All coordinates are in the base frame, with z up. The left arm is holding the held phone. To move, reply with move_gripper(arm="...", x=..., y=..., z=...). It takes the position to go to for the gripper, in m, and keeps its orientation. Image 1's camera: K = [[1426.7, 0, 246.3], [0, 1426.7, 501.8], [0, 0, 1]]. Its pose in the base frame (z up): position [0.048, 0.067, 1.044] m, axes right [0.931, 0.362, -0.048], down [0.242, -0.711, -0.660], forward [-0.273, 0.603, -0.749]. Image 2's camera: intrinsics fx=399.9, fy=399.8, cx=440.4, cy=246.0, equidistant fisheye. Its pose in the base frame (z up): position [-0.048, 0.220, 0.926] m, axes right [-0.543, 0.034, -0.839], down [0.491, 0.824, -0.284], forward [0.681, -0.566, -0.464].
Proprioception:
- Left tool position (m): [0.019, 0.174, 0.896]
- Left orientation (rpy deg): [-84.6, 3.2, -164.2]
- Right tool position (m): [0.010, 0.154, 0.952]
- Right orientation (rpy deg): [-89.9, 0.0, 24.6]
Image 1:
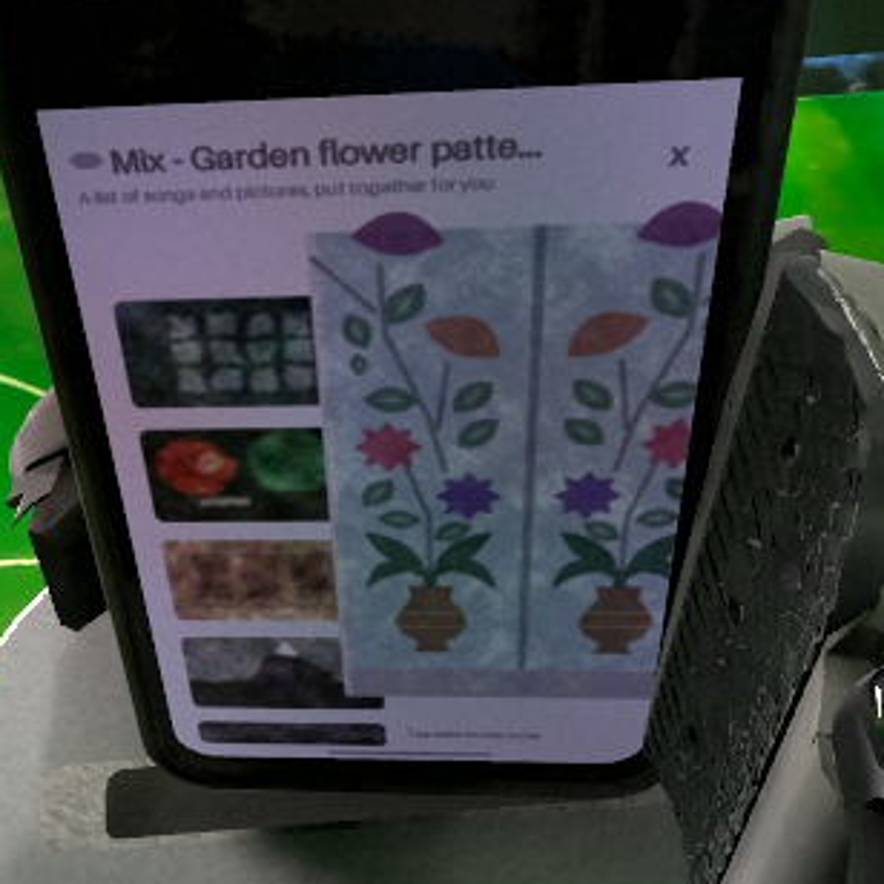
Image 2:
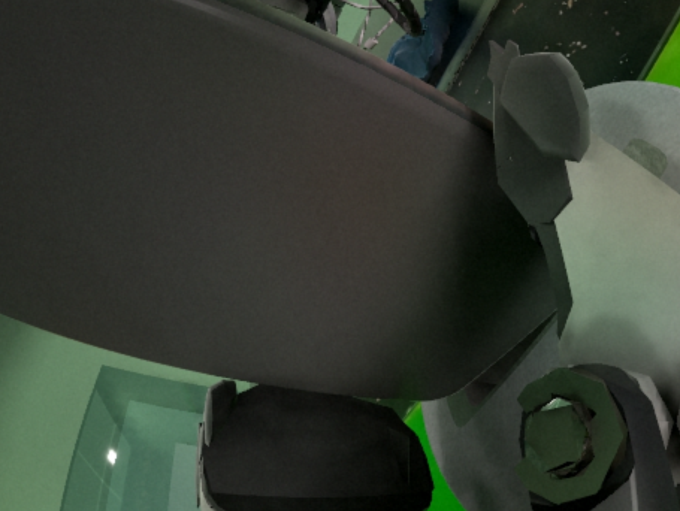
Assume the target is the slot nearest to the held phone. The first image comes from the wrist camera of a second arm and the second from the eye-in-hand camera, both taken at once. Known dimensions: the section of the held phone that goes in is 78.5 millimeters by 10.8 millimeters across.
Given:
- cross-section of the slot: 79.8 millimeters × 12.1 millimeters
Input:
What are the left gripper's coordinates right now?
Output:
[0.019, 0.174, 0.896]

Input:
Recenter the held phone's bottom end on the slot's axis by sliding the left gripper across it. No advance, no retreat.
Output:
move_gripper(arm="left", x=0.013, y=0.171, z=0.896)

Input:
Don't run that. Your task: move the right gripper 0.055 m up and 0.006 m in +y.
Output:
move_gripper(arm="right", x=0.010, y=0.160, z=1.007)
